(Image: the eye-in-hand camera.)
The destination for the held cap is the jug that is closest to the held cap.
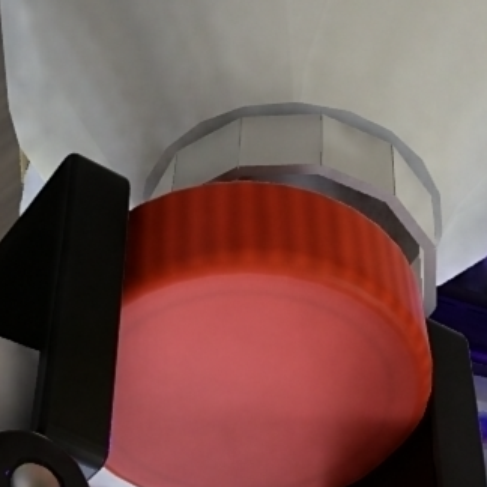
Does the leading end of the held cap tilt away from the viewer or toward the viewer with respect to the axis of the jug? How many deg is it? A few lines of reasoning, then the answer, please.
Leading end at (239, 310)
10 mm back along its center line: (241, 377)
If it were straight, that would be at (234, 374)
The difference has a component of 2.7 px away from the viewer
At about 6.68 px/mm, that's 2.7 / 6.68 = 0.4 mm
Its tail end leans asin(0.4 / 10) = 2° that way, so its leading end points toward the viewer
Answer: Toward, 2°
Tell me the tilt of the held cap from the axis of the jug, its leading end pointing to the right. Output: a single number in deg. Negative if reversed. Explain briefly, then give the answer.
Leading end at (239, 310)
10 mm back along its center line: (241, 377)
If it were straight, that would be at (234, 374)
The difference has a component of 7.1 px to the right
At about 9.42 px/mm, that's 7.1 / 9.42 = 0.8 mm
Its tail end leans asin(0.8 / 10) = 5° that way, so its leading end points to the left
Answer: -5
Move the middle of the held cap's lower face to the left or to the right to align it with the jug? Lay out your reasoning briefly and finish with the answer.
Leading end at (239, 310), jug at (287, 282)
Gap along the axis ≈ 4.7 mm
Pushed straight on, it lands at (241, 282)
Its miss has a component of 46.2 px to the left
Scale that way ≈ 8.79 px/mm
Offset = 46.2 / 8.79 = 5.3 mm
Answer: Right
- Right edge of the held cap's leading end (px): (418, 311)
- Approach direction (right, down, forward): [0.09, -0.60, 0.79]
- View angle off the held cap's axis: 45°
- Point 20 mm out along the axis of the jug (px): (283, 411)
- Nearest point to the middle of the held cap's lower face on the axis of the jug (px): (286, 310)
